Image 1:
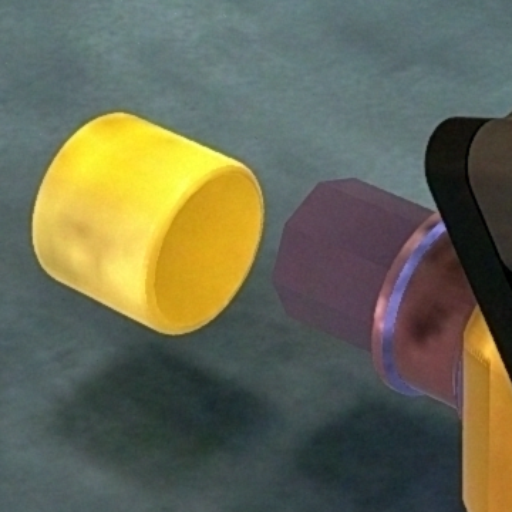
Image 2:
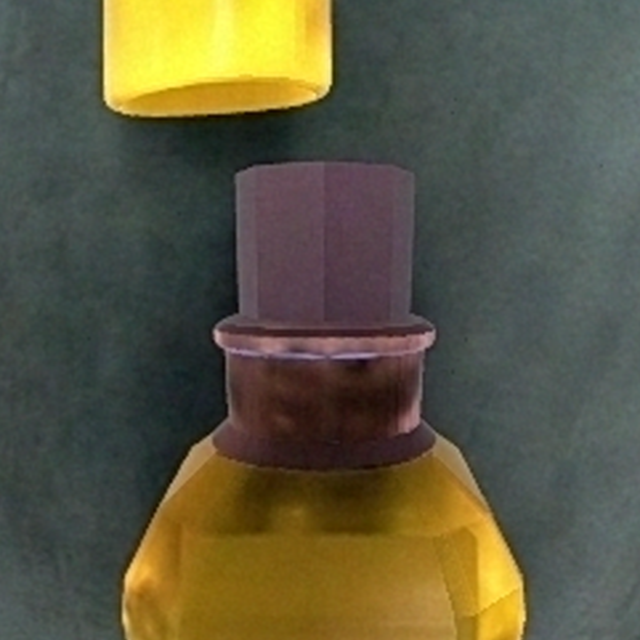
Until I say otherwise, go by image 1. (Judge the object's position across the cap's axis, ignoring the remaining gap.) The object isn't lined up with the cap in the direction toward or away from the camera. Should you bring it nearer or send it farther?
Nearer
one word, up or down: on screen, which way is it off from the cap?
up
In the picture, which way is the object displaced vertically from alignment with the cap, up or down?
Up
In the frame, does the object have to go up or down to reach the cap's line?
It has to go down in the frame.
